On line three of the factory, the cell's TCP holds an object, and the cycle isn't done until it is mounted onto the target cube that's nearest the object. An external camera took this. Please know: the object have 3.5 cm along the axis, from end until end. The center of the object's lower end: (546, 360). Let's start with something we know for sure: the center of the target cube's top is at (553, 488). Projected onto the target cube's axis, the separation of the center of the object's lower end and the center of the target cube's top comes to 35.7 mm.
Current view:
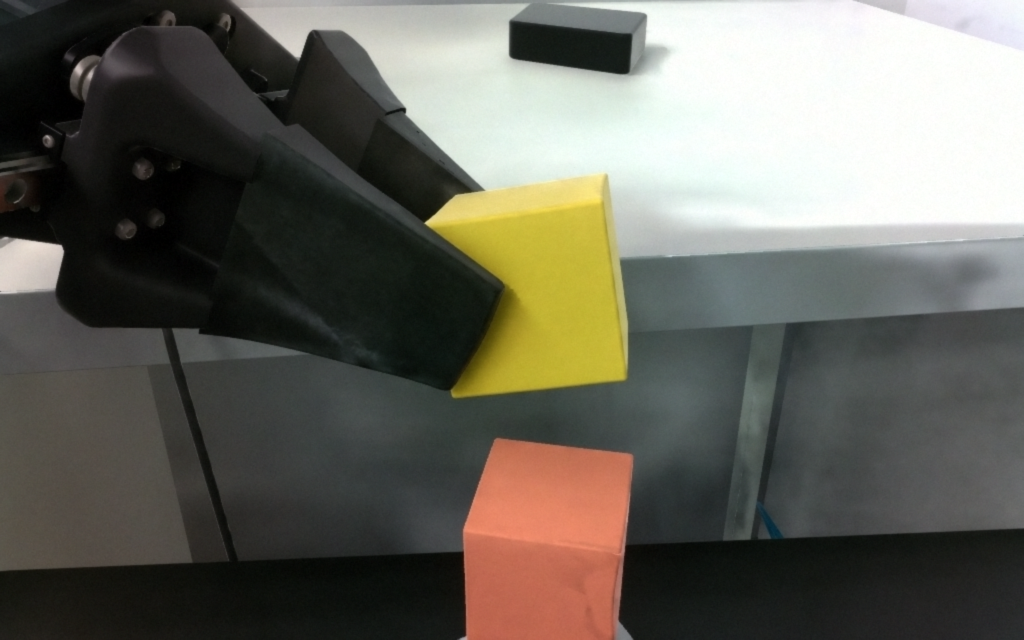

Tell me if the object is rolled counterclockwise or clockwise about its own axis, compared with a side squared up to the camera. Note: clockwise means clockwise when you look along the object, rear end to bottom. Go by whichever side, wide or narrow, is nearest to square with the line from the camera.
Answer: Clockwise
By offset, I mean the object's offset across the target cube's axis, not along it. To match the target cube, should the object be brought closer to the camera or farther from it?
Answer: Farther
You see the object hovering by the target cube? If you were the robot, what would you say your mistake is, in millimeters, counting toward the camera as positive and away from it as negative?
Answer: +2 mm
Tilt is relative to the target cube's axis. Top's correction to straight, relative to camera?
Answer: 12° toward the camera.
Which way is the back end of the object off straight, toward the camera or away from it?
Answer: Away from the camera, by 12°.
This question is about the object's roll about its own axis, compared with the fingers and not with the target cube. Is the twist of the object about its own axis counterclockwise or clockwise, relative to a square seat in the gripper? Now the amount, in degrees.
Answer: Counterclockwise, 7°
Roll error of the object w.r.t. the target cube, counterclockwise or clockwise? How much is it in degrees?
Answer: Counterclockwise, 4°
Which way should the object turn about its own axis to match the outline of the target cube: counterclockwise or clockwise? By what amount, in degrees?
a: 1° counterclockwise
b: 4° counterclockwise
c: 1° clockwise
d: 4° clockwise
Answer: d
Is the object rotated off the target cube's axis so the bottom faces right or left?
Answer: Right
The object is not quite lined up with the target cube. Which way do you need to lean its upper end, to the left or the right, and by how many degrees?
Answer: To the right, 10°
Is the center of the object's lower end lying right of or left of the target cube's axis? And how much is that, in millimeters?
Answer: Left, 2 mm
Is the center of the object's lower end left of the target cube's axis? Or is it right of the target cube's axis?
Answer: Left
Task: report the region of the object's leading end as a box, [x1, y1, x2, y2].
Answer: [451, 326, 628, 400]
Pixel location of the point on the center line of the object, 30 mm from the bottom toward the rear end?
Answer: (524, 220)
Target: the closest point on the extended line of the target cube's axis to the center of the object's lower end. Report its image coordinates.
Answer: (557, 356)
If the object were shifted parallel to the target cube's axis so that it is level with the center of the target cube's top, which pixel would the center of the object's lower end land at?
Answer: (542, 493)
